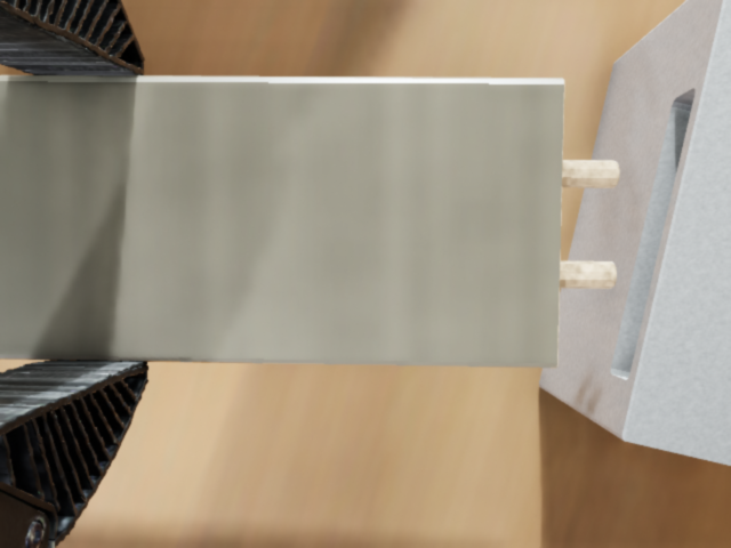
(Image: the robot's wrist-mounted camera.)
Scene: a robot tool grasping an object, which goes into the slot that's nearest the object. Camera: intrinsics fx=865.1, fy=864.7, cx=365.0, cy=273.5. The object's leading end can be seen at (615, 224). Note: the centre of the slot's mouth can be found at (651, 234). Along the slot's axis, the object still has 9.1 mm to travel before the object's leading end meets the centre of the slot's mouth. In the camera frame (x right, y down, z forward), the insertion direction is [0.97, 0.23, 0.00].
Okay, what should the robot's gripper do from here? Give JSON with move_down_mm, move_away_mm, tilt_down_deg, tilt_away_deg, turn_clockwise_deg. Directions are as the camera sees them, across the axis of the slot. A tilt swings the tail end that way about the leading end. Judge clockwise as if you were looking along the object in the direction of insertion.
{"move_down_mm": 0.4, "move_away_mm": 3.2, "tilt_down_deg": -13, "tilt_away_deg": 0, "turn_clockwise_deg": -4}
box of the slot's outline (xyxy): [609, 86, 696, 380]
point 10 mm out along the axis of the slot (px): (607, 224)
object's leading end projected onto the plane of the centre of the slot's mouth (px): (656, 234)
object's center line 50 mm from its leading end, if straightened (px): (392, 173)
